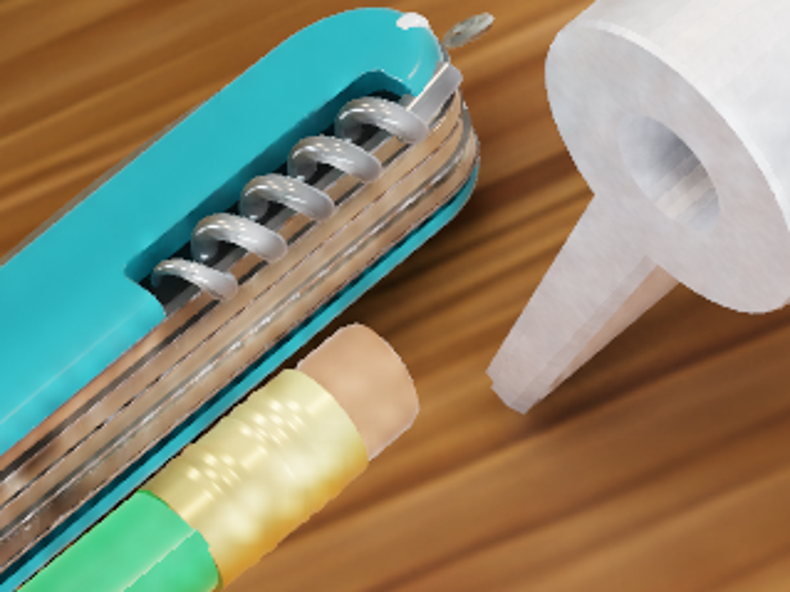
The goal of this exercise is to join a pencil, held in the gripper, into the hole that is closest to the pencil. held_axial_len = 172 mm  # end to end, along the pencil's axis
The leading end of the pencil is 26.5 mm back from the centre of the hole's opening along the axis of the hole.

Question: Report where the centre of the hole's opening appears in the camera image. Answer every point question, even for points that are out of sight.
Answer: (667, 172)
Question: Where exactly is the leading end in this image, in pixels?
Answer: (390, 364)
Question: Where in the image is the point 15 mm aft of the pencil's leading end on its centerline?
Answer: (226, 501)
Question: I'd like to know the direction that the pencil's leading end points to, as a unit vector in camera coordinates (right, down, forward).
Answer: [0.72, -0.62, 0.32]
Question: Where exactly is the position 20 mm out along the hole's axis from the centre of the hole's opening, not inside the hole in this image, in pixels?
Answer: (466, 340)
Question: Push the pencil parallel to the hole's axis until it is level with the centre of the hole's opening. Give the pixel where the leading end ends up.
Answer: (664, 138)
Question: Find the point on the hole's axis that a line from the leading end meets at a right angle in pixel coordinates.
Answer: (398, 397)
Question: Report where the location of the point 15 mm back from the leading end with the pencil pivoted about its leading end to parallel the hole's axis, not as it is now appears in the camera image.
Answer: (227, 500)
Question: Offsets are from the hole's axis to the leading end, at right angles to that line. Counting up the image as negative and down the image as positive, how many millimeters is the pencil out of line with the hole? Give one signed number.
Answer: -2.0 mm
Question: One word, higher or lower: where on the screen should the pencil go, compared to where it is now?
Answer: lower
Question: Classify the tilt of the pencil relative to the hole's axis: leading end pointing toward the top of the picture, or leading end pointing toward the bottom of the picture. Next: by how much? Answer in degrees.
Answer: 0 degrees
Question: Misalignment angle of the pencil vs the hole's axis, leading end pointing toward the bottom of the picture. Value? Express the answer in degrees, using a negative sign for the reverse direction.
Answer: 0
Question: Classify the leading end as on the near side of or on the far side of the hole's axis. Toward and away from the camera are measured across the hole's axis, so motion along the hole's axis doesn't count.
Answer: Near side
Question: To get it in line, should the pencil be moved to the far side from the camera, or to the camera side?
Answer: To the far side from the camera, 3.1 mm.
